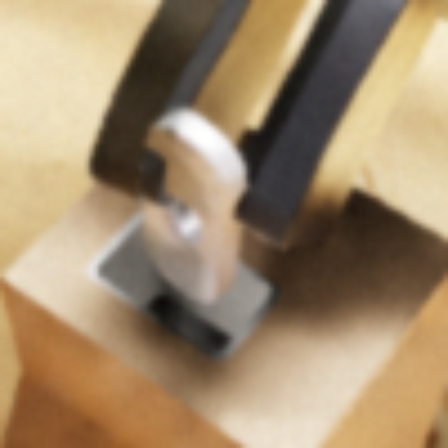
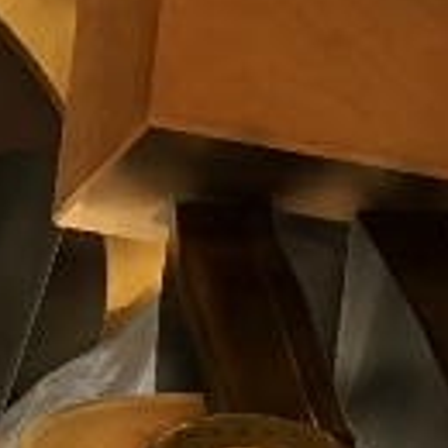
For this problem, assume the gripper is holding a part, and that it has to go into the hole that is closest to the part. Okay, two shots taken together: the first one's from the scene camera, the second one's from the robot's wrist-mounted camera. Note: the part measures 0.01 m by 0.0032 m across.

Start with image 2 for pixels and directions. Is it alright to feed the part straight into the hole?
Not yet. Swing the part's rear end 6° to the left, pivoting on its leading end. Twist it 5° anticlockwise, as seen from its rear end. Then push it straight in.
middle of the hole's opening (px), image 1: (182, 280)
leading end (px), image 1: (187, 278)
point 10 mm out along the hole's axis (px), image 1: (176, 219)
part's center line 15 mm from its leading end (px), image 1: (194, 191)
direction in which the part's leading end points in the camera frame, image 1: [-0.06, 0.69, 0.72]
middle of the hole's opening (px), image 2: (277, 227)
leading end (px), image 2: (283, 235)
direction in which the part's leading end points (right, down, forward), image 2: [0.02, -0.96, 0.28]
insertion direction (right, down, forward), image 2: [0.13, -0.95, 0.28]
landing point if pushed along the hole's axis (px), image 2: (283, 228)
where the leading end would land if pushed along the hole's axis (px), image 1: (187, 281)
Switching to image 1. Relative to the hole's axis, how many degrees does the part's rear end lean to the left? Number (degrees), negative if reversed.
-6
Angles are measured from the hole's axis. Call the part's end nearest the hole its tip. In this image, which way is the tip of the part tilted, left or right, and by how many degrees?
Left, 6 degrees
